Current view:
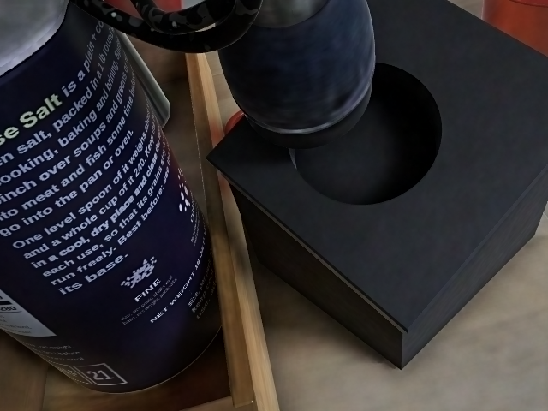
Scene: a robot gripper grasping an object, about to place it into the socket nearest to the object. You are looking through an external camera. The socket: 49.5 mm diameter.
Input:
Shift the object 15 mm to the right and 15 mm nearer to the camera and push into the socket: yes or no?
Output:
No. Swing the object's tail end 2° nearer to the camera, pivoting on its leading end. Then make that move, and slide it straight in.
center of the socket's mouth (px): (361, 130)
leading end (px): (304, 89)
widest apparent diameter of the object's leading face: 132 px
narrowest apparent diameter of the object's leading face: 114 px
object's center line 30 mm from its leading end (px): (290, 29)
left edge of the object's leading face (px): (240, 103)
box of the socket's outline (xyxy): [287, 61, 441, 204]
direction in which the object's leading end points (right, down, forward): [0.18, 0.30, 0.94]
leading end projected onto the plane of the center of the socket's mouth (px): (307, 100)
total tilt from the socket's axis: 3°
